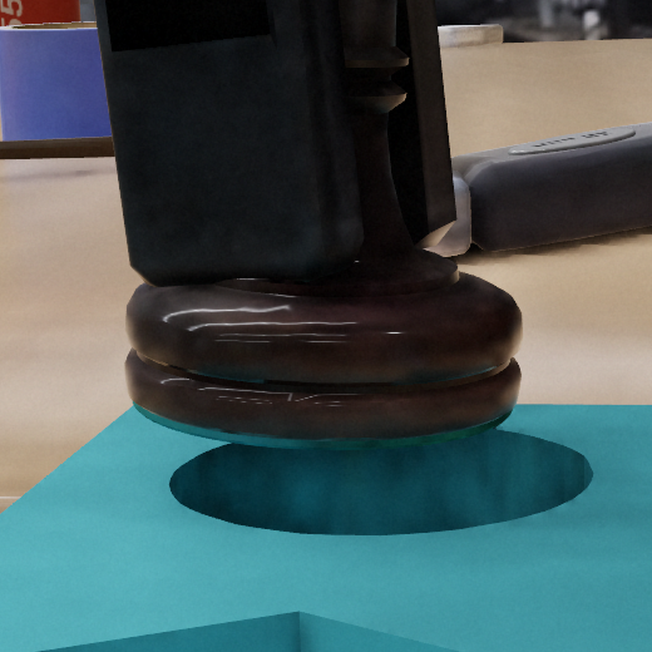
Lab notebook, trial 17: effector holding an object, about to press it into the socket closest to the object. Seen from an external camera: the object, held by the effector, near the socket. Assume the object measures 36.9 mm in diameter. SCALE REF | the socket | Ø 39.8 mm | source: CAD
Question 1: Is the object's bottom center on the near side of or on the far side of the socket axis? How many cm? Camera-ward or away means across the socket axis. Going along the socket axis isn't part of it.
0.1 cm to the far side

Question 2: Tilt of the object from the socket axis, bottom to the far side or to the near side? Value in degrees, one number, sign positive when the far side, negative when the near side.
1

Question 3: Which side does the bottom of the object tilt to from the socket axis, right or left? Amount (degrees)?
3° left

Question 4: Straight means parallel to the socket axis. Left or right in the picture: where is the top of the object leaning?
Right
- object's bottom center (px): (322, 403)
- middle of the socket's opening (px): (379, 473)
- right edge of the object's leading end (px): (518, 407)
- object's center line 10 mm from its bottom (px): (324, 298)
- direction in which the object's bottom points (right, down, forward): [-0.02, 0.97, 0.24]
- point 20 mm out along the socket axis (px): (372, 262)
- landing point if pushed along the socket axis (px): (325, 473)
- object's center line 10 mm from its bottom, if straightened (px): (318, 297)
